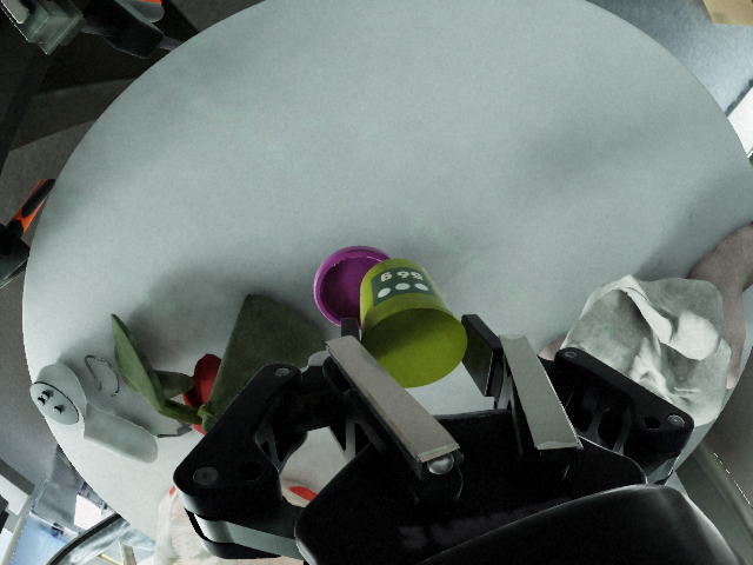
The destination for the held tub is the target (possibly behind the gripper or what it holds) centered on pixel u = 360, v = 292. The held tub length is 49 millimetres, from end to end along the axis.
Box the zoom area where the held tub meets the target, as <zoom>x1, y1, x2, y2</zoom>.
<zoom>280, 150, 510, 380</zoom>
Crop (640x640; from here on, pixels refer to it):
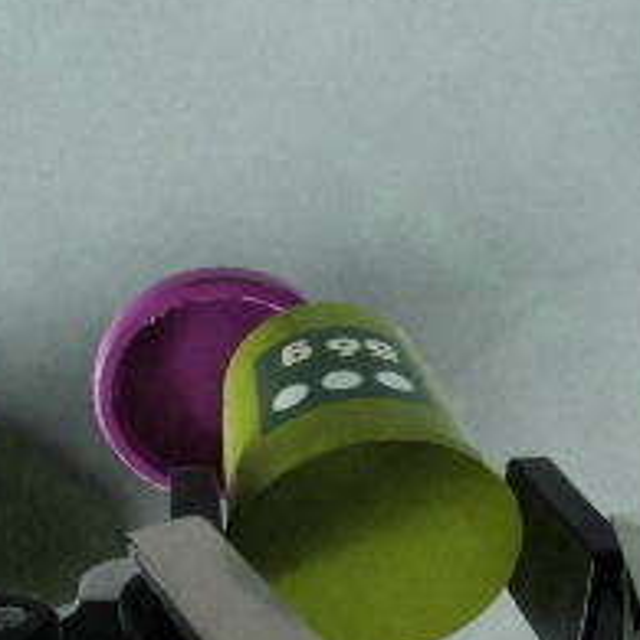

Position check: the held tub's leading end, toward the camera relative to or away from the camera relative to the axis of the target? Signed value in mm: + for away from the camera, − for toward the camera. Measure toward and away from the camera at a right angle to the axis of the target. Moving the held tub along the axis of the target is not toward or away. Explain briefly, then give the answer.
Leading end at [322, 383], target at [223, 397]
Gap along the axis ≈ 3.7 mm
Pushed straight in, it lands at [319, 374]
Its miss has a component of 8.8 px toward the camera
Scale that way ≈ 4.51 px/mm
Offset = 8.8 / 4.51 = 2.0 mm
=> -2.0

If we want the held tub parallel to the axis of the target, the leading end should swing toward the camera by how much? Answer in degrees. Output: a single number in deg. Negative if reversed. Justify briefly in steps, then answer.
If it were straight, the held tub would be seen about 30° from end-on
It's seen about 35° from end-on
Its tail end leans 35 - 30 = 5° away from the camera, so its leading end points toward the camera
=> -5
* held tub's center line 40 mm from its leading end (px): [354, 522]
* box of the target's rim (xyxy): [114, 297, 332, 487]
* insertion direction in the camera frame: [-0.07, -0.47, 0.88]
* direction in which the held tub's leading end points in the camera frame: [-0.09, -0.54, 0.83]
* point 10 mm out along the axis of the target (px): [225, 424]
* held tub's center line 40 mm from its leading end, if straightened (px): [351, 506]
